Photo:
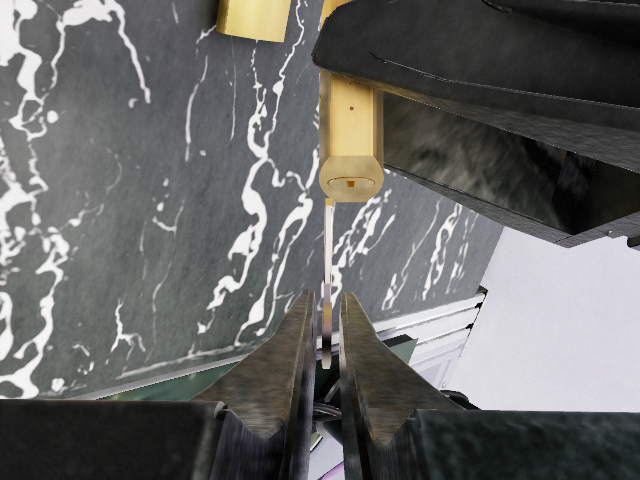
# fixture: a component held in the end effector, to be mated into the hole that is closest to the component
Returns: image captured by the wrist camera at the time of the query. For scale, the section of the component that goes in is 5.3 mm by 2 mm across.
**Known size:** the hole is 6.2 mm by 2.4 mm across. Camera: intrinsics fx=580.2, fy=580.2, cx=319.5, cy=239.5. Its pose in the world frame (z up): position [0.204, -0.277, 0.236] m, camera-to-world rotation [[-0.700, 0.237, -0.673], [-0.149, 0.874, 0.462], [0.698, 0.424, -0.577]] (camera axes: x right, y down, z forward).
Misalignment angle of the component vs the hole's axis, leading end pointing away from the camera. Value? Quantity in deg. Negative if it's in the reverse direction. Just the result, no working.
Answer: -9
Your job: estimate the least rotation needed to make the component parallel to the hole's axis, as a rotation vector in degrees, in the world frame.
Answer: [7, 1, -6]
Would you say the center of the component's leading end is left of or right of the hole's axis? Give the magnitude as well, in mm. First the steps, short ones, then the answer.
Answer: Leading end at x=328, y=198, hole at x=351, y=183
Gap along the axis ≈ 3.6 mm
Pushed straight in, it lands at x=329, y=183
Its miss has a component of 22.1 px left
Scale that way ≈ 4.08 px/mm
Offset = 22.1 / 4.08 = 5.4 mm
Final answer: Left, 5.4 mm
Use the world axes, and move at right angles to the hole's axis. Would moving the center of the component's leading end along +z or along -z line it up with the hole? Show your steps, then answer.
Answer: Move right ≈ 5.4 mm, along [-0.68, -0.16, 0.72]
Move farther from the camera ≈ 0.0 mm, along [-0.66, 0.57, -0.49]
z: 5.4 × 0.72 + 0.0 × -0.49 = 3.9 mm
Final answer: +z
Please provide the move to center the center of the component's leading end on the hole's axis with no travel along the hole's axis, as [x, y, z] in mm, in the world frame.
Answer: [-3.7, -0.9, 3.9]
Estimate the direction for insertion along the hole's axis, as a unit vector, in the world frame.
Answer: [-0.33, -0.81, -0.49]
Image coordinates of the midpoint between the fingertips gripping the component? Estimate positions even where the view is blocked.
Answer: x=325, y=283
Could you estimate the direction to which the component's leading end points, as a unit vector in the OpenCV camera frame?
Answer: [0.01, -1.00, -0.03]
